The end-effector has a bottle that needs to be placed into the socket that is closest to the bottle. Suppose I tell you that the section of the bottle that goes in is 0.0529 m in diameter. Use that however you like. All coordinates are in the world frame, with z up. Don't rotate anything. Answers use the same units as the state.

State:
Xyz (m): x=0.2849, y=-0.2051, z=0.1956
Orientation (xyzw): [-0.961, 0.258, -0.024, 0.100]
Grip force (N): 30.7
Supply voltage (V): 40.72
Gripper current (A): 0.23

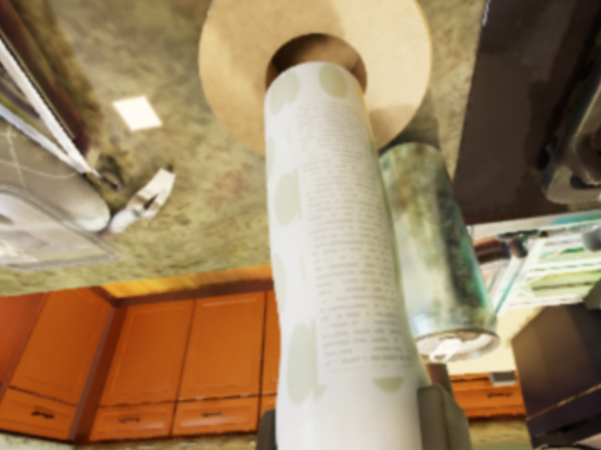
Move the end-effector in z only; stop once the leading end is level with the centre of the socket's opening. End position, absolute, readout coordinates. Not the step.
x=0.2849, y=-0.2051, z=0.1905
